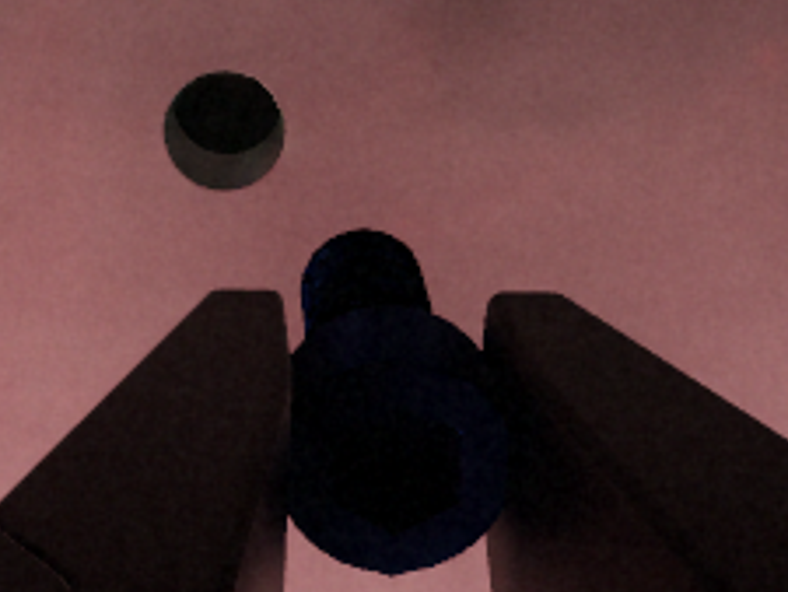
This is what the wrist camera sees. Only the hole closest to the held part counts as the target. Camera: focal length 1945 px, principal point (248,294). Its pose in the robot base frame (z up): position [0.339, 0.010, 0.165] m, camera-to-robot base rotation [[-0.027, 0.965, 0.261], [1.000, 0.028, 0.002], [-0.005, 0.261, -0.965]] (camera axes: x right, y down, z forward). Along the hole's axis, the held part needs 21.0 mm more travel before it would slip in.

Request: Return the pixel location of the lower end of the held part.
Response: (361,284)

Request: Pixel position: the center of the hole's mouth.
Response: (224,131)

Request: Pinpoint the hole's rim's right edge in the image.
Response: (284,131)

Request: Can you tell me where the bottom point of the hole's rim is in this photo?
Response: (224,190)

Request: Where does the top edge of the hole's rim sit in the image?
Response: (224,71)

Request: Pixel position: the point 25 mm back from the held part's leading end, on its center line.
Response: (391,441)

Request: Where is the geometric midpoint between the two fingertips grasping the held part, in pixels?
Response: (363,377)

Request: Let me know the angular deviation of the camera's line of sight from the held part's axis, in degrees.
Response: 20°

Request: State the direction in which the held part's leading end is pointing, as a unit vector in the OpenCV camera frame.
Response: [-0.01, -0.34, 0.94]

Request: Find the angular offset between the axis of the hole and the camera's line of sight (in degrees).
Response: 10°

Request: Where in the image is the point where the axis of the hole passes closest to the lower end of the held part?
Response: (219,189)

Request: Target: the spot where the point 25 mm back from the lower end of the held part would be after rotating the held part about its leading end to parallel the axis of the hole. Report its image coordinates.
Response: (385,404)

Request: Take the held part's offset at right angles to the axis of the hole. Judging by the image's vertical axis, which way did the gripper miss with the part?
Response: Down

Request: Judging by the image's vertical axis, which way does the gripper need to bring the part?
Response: Up

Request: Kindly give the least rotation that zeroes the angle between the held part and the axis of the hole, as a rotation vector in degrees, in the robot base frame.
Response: [1, -5, 0]

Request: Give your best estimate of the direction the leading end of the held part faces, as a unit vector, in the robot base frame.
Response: [-0.08, -0.02, -1.00]

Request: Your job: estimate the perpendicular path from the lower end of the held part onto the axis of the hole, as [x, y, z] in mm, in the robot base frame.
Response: [-6.1, -9.5, 0.0]

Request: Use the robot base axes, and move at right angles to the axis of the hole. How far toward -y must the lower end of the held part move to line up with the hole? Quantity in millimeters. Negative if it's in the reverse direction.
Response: +10

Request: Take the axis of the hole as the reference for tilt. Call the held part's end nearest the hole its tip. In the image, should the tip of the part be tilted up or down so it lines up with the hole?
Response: down
